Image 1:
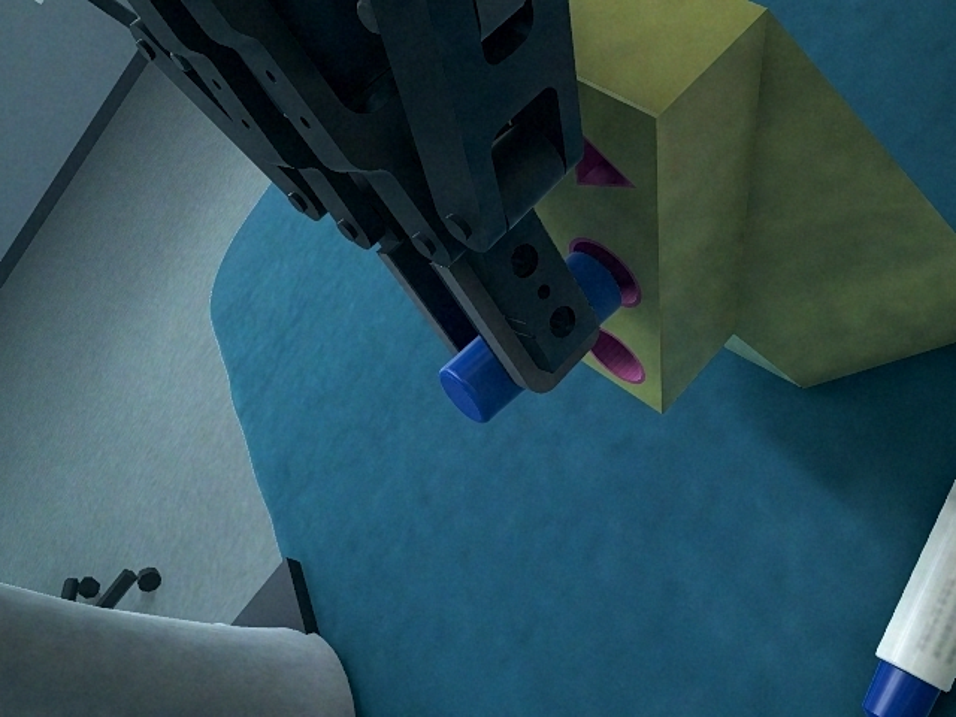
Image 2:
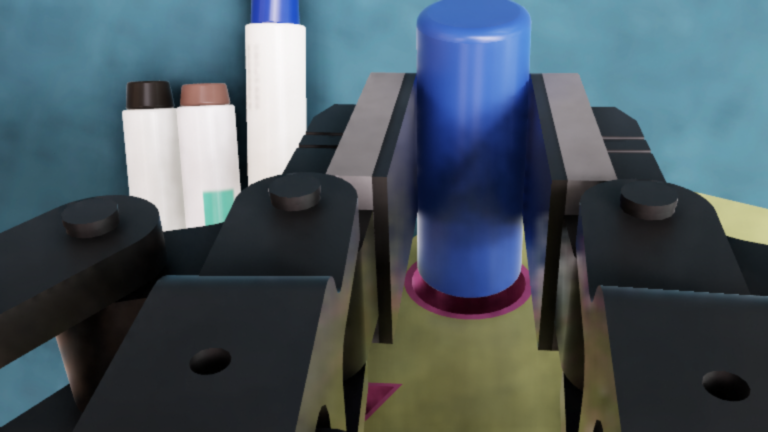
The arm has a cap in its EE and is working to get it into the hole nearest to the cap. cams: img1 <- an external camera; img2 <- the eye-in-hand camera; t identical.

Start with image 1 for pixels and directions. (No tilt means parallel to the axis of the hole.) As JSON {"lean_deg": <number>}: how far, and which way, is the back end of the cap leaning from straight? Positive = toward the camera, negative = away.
{"lean_deg": 3}
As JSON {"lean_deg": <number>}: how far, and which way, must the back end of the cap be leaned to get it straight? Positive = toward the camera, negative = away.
{"lean_deg": -3}
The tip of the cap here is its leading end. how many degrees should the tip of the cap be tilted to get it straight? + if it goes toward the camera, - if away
+3°
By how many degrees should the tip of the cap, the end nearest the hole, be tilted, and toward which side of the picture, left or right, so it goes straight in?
4° to the left
